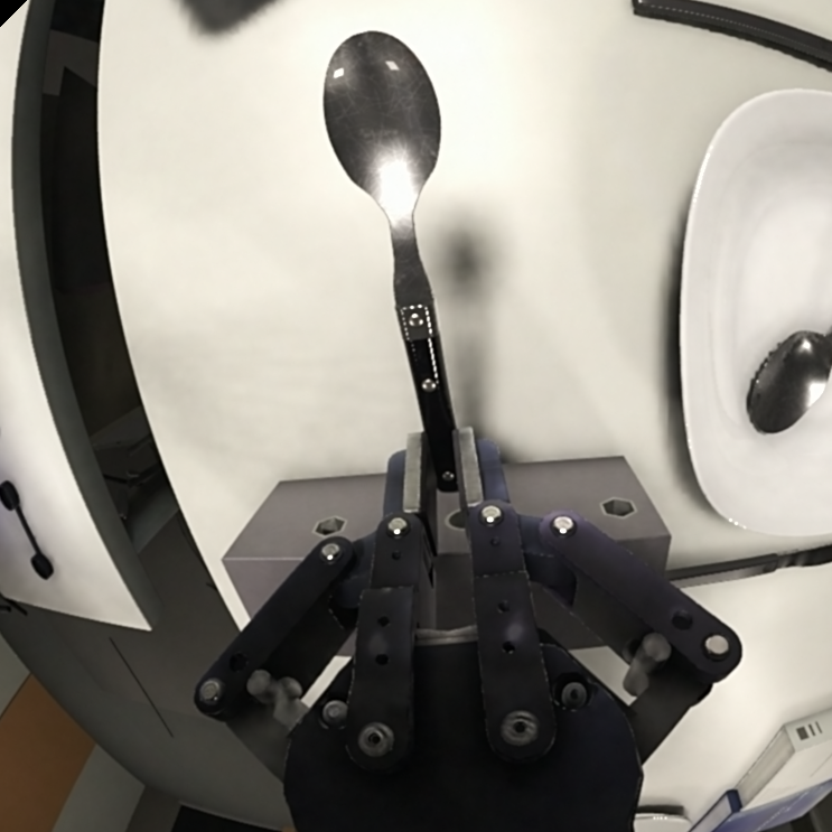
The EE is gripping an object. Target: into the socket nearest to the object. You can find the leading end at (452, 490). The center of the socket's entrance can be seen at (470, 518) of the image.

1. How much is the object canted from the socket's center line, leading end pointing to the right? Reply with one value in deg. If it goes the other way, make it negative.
+2
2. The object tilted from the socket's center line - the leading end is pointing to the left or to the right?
Right
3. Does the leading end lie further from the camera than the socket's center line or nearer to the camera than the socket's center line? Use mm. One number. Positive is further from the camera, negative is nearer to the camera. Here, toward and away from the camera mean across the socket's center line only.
+4
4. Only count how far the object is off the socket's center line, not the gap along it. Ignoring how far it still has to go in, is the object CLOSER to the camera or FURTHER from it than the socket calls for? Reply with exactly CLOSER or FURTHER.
FURTHER
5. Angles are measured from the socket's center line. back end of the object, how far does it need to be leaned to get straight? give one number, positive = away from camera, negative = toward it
+19°
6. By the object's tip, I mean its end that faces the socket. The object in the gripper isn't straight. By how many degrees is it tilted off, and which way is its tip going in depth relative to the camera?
19°, tip away from the camera
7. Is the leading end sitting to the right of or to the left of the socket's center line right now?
Left
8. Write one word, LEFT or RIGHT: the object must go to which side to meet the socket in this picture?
RIGHT
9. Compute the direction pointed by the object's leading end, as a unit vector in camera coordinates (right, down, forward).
[0.11, 0.68, 0.72]
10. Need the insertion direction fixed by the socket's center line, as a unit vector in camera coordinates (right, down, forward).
[0.10, 0.88, 0.46]
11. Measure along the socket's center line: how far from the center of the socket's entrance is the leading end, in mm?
12 mm
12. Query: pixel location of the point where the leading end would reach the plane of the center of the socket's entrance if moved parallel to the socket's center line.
(456, 515)
